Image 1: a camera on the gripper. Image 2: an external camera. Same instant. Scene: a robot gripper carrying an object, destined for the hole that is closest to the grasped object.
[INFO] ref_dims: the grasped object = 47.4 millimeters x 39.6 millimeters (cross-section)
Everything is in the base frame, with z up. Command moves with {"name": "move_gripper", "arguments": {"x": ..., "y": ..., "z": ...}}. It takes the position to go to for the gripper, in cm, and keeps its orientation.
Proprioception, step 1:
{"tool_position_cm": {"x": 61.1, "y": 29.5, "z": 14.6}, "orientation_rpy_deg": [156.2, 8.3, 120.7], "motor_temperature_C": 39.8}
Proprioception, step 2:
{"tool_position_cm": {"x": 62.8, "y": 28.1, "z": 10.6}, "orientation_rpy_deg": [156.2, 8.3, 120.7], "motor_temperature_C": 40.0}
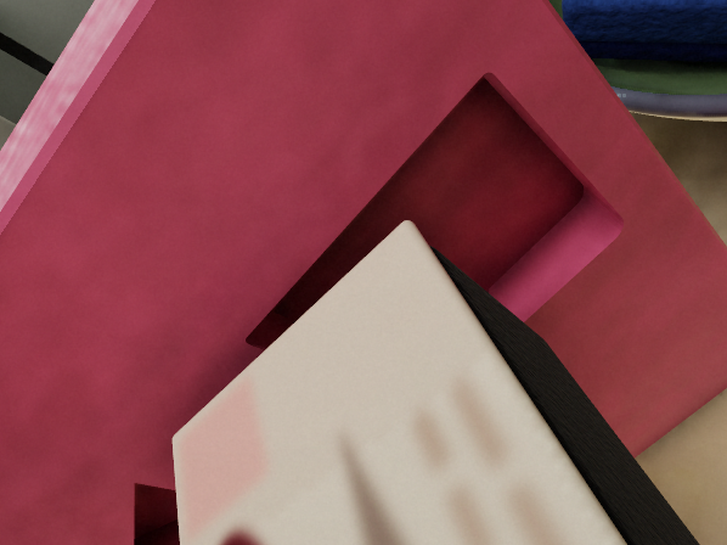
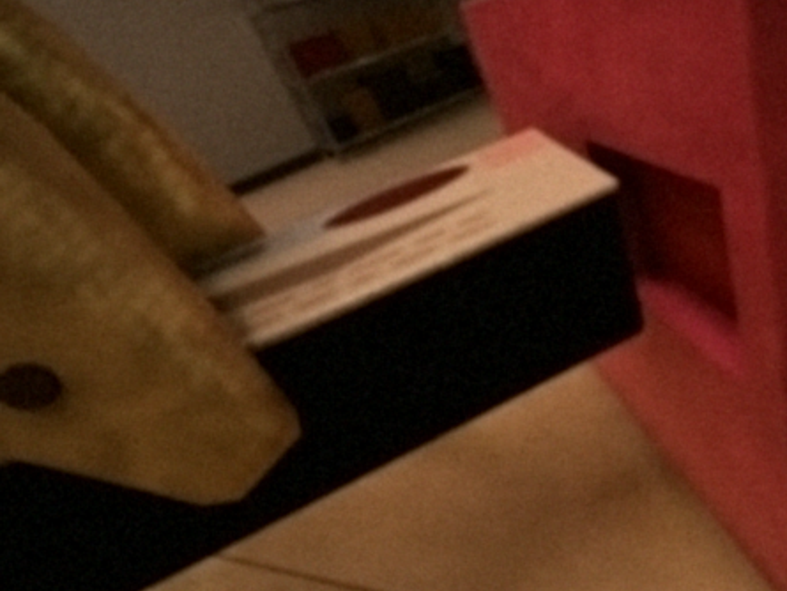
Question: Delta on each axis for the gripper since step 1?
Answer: {"x": 1.7, "y": -1.4, "z": -4.0}

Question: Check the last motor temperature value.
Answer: 40.0 C
